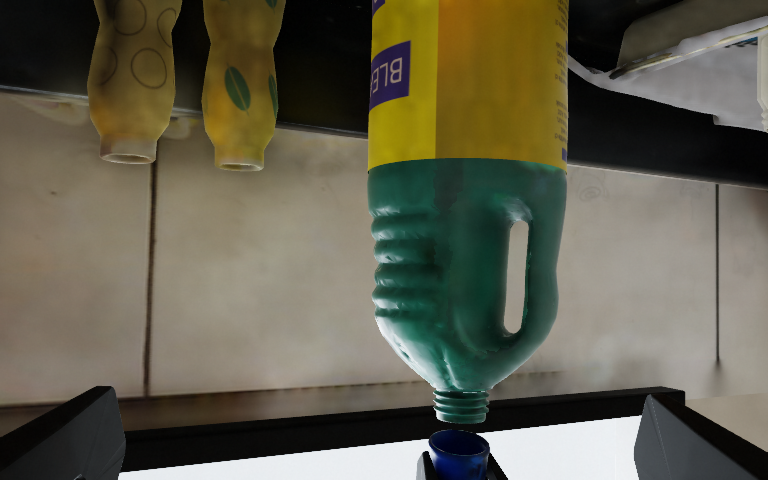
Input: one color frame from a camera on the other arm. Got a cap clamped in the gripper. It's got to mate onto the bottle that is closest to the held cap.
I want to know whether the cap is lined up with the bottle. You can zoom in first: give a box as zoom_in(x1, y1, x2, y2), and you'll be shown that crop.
zoom_in(390, 370, 500, 480)
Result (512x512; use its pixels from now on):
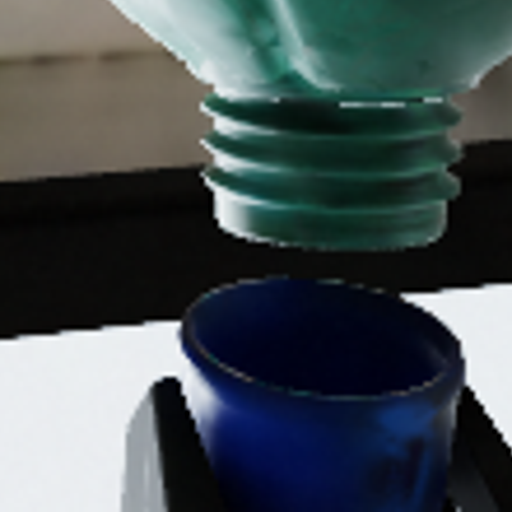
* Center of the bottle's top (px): (330, 225)
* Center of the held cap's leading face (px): (321, 337)
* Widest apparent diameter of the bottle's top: 228 px
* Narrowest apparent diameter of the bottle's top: 47 px
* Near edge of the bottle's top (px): (330, 250)
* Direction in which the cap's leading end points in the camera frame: [0.06, -0.99, -0.14]
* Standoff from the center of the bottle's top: 13.8 mm
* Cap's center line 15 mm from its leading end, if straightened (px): (319, 463)
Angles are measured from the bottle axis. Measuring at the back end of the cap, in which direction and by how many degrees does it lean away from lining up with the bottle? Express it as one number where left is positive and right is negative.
+3°
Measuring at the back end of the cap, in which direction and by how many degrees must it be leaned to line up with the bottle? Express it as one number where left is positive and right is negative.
-3°
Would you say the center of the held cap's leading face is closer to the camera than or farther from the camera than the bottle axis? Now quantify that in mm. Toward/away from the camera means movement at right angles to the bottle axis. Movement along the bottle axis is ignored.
Hard to tell from this view: somewhere between 7.0 mm closer and 5.0 mm farther. I'd look again from closer, or from another side.
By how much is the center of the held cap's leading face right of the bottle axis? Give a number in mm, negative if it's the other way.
-0.8
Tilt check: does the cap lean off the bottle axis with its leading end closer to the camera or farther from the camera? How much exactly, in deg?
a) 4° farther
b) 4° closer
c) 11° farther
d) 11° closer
d
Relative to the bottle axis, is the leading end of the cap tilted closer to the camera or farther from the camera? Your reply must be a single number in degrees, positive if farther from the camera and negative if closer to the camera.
-11
